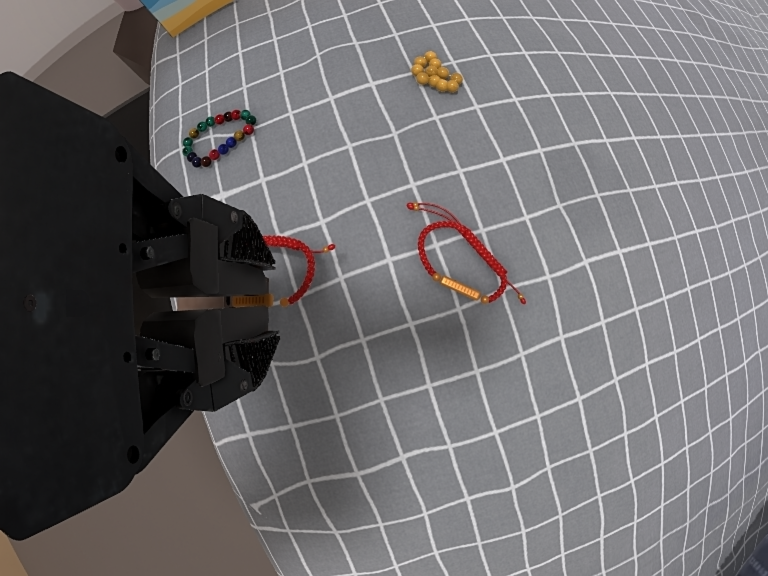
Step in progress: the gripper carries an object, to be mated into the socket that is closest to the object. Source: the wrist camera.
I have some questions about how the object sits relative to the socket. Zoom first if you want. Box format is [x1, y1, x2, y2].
[190, 240, 290, 340]
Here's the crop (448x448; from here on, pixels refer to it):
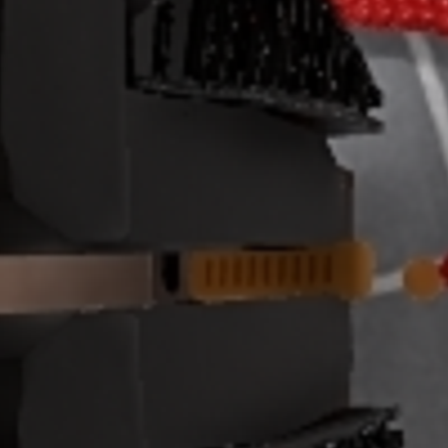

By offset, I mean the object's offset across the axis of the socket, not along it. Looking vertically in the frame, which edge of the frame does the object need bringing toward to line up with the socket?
The top edge

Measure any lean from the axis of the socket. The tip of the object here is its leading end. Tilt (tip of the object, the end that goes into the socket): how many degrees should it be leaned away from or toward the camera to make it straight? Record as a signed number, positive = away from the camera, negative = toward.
-20°

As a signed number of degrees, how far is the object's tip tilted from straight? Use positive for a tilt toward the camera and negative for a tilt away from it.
-20°

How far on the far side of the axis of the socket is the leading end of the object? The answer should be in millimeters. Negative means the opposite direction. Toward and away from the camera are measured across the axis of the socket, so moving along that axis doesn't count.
-2

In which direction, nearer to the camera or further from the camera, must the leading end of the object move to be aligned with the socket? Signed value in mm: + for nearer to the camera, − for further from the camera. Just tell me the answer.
-2

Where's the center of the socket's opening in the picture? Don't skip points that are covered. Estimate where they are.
[172, 262]

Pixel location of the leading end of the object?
[195, 273]

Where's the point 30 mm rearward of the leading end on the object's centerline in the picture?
[366, 269]

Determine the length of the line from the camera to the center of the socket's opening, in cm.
22.5 cm
